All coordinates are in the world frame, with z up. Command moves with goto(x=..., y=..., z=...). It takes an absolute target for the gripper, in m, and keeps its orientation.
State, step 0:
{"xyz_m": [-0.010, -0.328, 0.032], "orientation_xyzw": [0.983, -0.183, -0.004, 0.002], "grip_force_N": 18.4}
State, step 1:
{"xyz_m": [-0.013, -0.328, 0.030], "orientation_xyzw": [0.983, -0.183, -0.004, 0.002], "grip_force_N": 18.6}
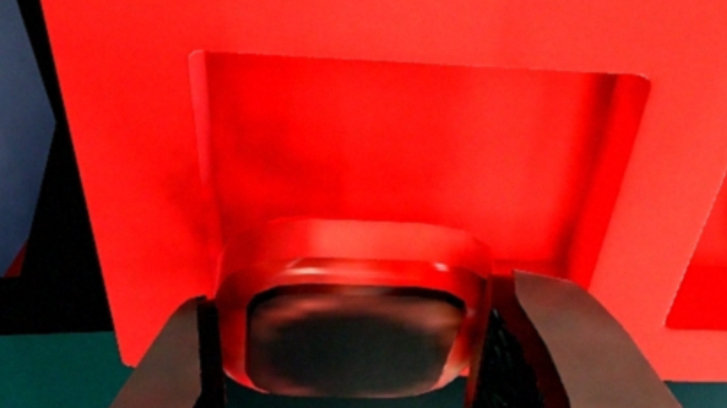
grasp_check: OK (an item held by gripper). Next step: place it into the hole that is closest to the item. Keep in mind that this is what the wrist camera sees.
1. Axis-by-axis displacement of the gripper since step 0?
[-0.003, 0.000, -0.002]
